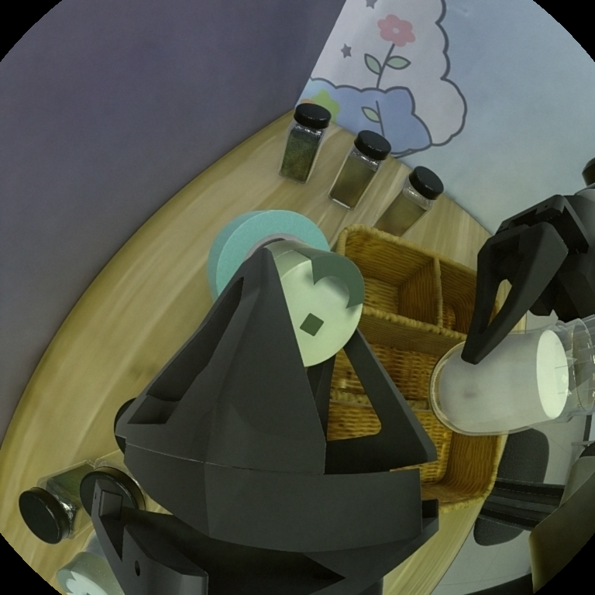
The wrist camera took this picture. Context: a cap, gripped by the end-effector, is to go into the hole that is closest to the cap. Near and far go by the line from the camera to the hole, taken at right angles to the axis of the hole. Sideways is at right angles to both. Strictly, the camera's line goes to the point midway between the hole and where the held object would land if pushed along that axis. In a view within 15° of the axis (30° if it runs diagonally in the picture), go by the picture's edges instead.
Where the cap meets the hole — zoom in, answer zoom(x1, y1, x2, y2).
zoom(60, 130, 330, 400)
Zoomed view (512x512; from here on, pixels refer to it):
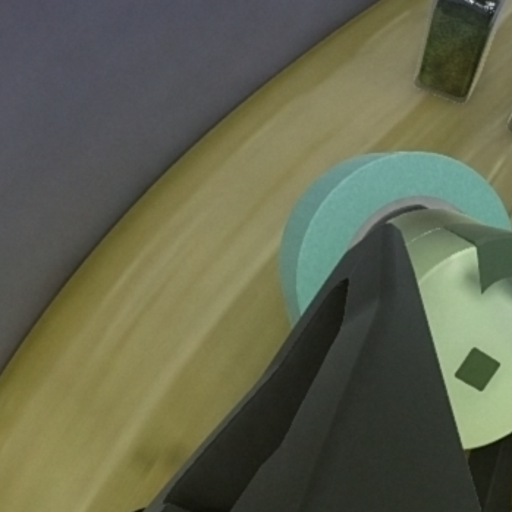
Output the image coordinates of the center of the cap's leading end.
(427, 308)
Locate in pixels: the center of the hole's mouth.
(417, 275)
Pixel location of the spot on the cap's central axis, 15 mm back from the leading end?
(455, 330)
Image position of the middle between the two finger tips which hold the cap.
(455, 302)
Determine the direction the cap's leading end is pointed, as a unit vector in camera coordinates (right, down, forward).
[-0.45, -0.33, 0.83]
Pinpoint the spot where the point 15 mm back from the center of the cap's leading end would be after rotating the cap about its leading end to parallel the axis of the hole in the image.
(458, 326)
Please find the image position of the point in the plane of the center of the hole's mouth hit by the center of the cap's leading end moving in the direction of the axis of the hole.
(355, 265)
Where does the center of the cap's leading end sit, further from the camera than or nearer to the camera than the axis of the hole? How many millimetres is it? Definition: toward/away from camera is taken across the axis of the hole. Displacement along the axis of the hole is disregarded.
23.8 mm nearer
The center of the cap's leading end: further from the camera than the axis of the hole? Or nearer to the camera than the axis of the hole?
Nearer
